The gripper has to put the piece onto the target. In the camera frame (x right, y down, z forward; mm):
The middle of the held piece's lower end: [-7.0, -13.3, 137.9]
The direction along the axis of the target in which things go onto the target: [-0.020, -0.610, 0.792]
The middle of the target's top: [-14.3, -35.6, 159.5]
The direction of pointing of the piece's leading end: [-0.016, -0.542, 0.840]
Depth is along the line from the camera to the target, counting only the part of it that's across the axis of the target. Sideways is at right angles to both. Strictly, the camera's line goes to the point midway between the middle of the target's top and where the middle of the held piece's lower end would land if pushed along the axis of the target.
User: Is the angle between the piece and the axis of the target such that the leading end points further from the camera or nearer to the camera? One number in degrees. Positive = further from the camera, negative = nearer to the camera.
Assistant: +5
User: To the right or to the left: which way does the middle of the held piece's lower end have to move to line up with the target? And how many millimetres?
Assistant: left, 7.2 mm
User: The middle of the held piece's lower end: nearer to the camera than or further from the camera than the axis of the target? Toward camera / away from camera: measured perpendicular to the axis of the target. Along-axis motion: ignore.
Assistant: further
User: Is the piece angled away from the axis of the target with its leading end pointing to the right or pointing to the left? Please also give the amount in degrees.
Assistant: right, 1 degree
